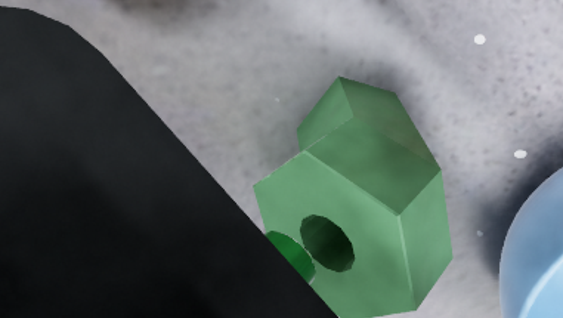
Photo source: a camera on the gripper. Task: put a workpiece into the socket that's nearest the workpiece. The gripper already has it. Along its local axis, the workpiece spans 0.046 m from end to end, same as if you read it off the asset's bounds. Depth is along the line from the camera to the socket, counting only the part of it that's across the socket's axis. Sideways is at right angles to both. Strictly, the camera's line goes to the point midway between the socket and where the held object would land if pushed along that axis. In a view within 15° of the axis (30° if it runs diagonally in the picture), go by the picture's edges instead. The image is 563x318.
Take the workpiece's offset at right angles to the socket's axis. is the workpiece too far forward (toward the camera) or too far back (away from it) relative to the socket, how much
too far forward, 11 mm
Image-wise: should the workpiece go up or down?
Down
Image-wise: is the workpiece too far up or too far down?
Too far up
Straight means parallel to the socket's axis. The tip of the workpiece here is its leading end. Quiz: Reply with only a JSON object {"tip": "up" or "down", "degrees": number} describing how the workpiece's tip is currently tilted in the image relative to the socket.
{"tip": "up", "degrees": 6}
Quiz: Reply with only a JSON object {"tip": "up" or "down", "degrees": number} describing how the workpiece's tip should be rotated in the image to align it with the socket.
{"tip": "down", "degrees": 6}
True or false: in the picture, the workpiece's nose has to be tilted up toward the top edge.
False
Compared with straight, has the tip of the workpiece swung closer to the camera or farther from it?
closer
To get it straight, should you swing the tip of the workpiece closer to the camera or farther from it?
farther
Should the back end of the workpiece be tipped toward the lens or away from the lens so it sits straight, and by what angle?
Toward the lens, 6°
